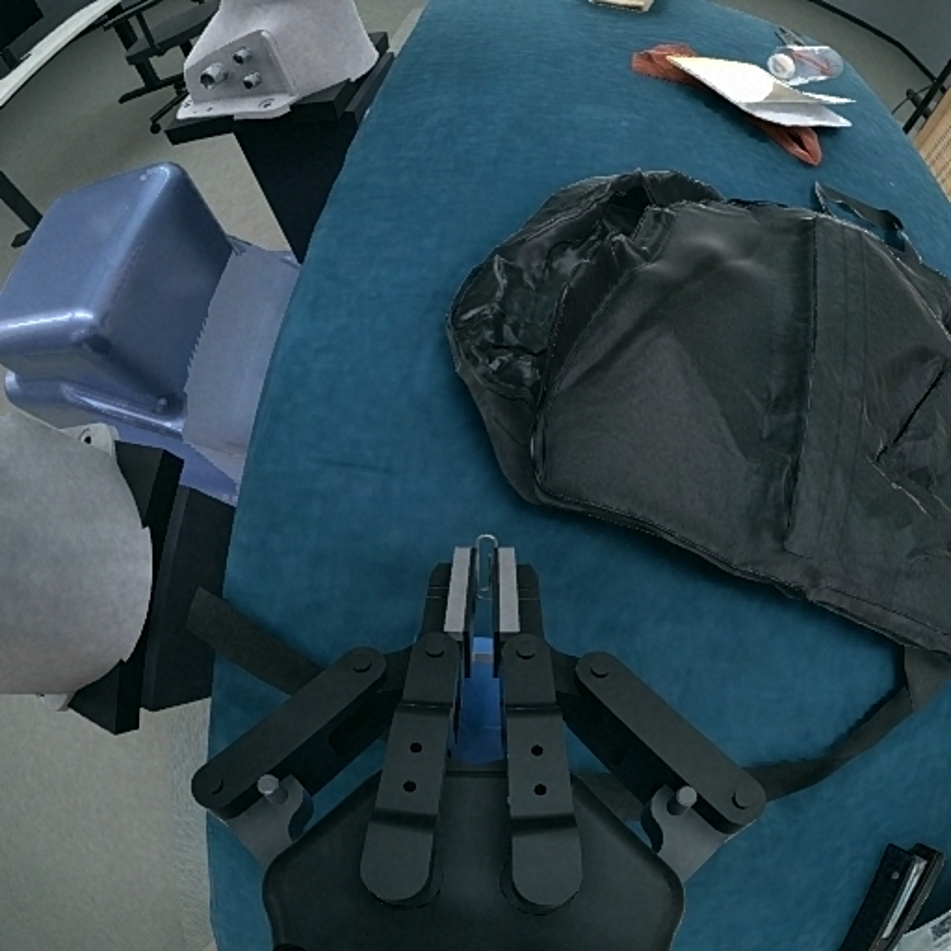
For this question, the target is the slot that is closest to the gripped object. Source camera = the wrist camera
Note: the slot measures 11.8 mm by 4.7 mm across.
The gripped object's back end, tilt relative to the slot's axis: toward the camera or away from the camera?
Toward

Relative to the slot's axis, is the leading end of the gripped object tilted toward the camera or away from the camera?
Away

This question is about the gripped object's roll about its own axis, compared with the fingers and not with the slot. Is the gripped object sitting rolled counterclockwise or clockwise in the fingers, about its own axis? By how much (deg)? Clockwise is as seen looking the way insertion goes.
Can't tell exactly from this view: somewhere between 25.0 degrees clockwise and 9.0 degrees counterclockwise. A closer look or another angle would help.

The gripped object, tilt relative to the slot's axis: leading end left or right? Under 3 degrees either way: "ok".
ok

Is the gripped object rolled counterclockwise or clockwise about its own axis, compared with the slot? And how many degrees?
Hard to tell from this view: probably between 10.0 degrees clockwise and 24.0 degrees counterclockwise. I'd look again from closer, or from another side.

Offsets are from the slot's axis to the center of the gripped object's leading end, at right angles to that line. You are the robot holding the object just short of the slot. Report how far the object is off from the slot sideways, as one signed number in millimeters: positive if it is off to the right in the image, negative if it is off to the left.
-2.2 mm

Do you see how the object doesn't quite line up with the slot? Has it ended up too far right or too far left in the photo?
It's ended up too far left.
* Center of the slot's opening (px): [488, 657]
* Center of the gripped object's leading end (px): [484, 600]
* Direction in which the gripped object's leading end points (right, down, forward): [0.01, 0.85, 0.52]
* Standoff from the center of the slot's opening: 28.1 mm
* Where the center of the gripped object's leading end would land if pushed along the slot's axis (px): [482, 660]
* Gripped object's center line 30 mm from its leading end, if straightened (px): [487, 523]
